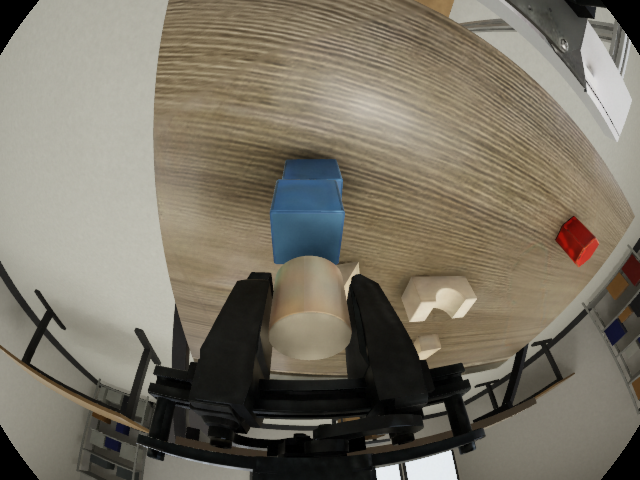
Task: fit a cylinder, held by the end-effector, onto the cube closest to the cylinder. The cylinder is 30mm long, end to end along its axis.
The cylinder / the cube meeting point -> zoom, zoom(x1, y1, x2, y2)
zoom(200, 160, 430, 390)
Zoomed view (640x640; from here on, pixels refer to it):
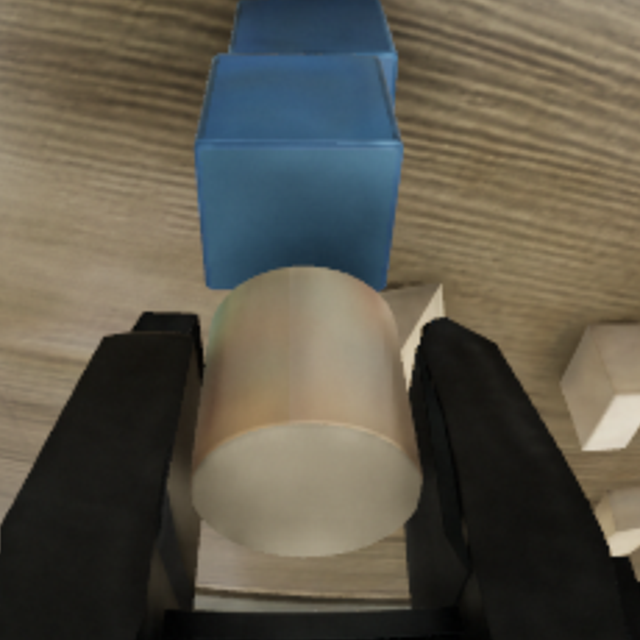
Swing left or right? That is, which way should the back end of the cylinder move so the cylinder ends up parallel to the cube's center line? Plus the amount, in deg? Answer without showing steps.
right, 1°
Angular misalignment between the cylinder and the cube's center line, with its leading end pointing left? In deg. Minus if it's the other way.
-1
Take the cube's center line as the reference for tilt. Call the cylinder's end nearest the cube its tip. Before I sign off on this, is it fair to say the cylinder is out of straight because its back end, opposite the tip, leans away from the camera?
No
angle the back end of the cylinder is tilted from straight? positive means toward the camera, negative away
+6°
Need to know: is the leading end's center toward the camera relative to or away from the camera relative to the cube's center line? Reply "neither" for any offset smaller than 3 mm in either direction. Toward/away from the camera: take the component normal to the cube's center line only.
away
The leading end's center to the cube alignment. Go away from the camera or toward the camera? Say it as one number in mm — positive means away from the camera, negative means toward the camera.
-15.5
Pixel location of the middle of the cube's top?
(297,224)
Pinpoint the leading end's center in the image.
(303,340)
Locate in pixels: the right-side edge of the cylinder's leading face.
(396,337)
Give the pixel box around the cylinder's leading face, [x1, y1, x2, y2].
[209, 264, 396, 404]
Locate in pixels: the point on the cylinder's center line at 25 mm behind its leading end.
(305,469)
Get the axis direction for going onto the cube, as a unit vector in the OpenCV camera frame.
[-0.05, -0.62, 0.78]
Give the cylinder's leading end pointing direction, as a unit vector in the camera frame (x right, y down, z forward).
[-0.04, -0.53, 0.85]
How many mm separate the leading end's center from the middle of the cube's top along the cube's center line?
9.0 mm
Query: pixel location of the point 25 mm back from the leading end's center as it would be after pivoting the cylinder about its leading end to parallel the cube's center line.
(308,481)
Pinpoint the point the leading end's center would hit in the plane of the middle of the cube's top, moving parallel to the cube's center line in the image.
(302,299)
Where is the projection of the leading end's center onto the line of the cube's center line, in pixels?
(298,265)
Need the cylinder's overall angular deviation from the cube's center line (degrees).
6°
